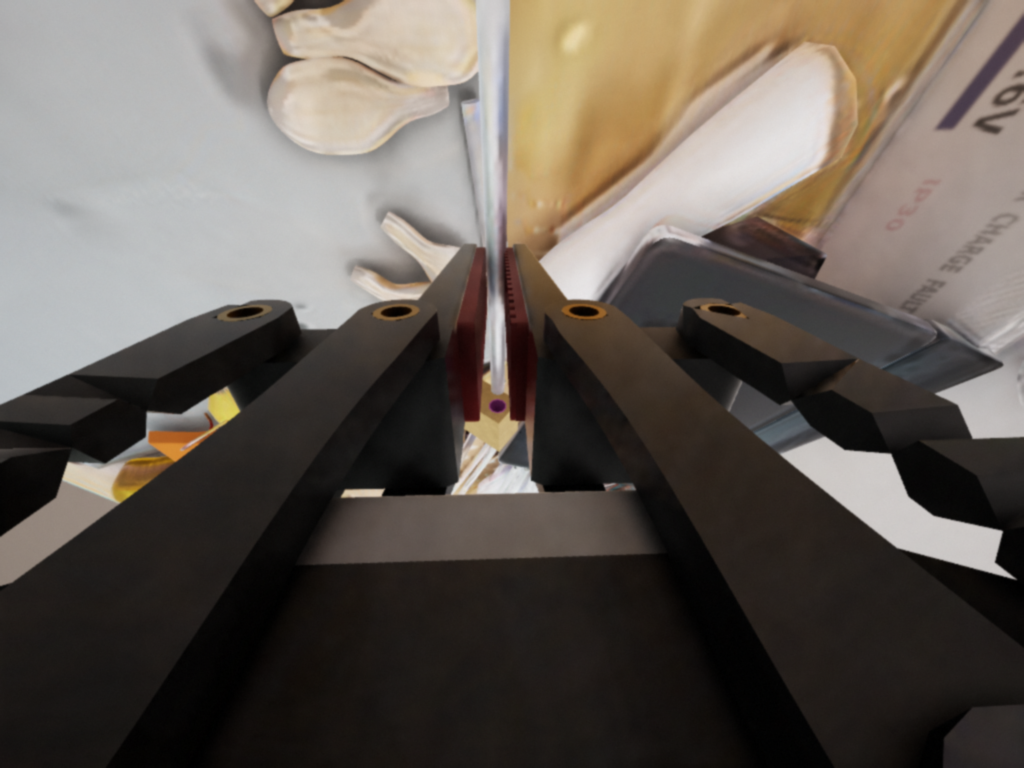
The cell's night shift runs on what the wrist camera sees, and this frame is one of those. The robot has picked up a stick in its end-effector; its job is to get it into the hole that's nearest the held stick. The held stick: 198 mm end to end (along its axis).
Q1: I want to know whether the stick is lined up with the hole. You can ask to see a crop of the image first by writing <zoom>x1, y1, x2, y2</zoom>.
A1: <zoom>440, 350, 540, 450</zoom>
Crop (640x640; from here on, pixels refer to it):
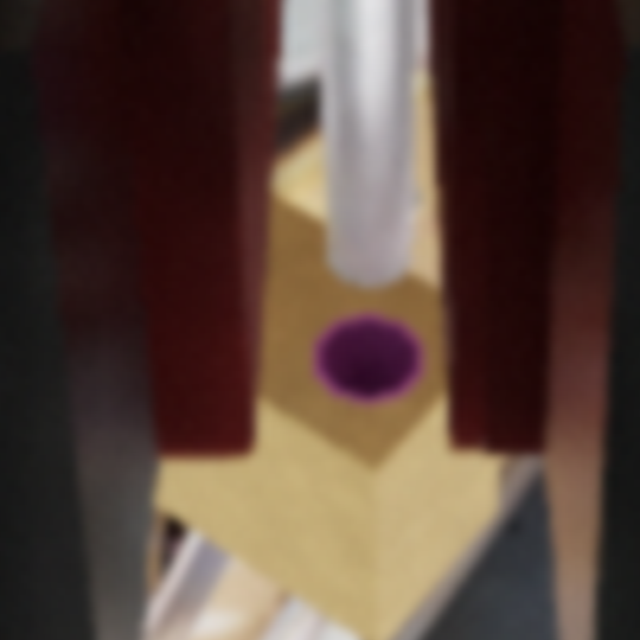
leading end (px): (370, 253)
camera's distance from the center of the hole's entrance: 18.2 cm
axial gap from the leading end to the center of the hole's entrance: 11.0 mm
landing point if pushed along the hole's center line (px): (371, 336)

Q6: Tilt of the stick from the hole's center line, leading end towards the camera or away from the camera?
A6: away

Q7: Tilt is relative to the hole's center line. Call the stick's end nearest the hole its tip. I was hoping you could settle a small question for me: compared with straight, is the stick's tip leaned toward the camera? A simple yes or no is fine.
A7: No

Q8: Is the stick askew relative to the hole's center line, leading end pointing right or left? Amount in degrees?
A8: 0°
